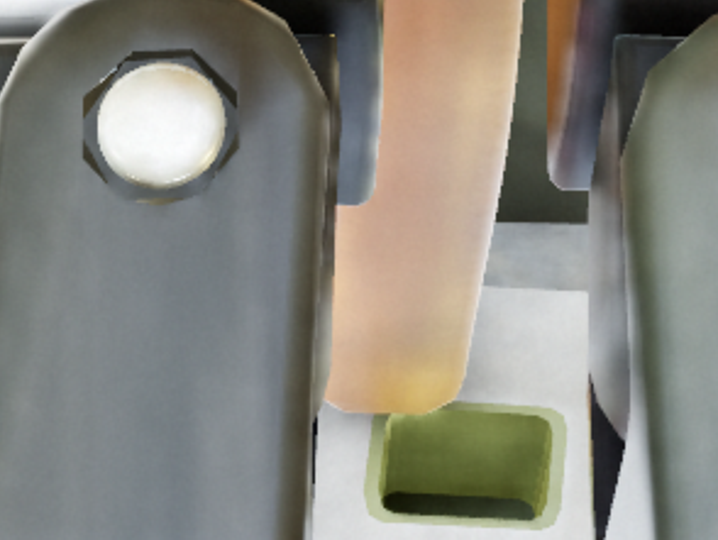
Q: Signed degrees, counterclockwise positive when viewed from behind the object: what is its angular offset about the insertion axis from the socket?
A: +1.5

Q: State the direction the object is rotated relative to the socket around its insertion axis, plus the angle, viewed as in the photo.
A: counterclockwise, 1.5°

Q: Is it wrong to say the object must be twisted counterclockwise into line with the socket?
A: Yes

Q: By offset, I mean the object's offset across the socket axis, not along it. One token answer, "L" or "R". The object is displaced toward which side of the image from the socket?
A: L

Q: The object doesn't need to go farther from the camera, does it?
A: No, it doesn't.

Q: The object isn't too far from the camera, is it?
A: Yes, it is.

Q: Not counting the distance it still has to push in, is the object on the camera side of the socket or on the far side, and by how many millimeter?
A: On the far side, 5.2 mm.
